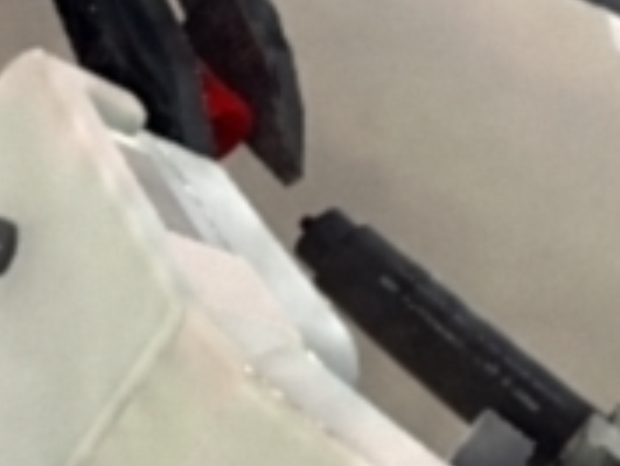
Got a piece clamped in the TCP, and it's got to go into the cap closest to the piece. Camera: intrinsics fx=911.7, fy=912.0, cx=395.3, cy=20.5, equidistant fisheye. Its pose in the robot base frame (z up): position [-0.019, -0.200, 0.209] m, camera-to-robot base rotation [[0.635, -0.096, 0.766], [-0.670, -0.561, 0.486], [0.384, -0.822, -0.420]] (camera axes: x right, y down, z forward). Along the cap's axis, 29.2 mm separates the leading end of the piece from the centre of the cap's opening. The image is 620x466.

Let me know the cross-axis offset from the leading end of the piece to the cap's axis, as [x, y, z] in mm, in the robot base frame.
[-0.1, 0.0, -1.3]

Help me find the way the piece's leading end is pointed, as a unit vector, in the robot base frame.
[-0.05, 1.00, -0.04]

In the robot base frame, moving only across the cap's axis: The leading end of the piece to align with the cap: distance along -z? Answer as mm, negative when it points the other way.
1

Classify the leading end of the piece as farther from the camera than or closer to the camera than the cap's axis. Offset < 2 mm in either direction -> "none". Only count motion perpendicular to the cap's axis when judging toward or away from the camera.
none

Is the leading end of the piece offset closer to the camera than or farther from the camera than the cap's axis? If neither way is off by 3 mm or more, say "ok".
ok

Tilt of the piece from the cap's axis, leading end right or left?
left

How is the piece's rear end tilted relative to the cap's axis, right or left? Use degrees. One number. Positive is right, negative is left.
4

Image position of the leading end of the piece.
(301, 218)

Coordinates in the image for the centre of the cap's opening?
(219, 136)

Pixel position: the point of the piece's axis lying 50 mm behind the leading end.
(479, 373)

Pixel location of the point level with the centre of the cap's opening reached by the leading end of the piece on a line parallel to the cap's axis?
(221, 131)
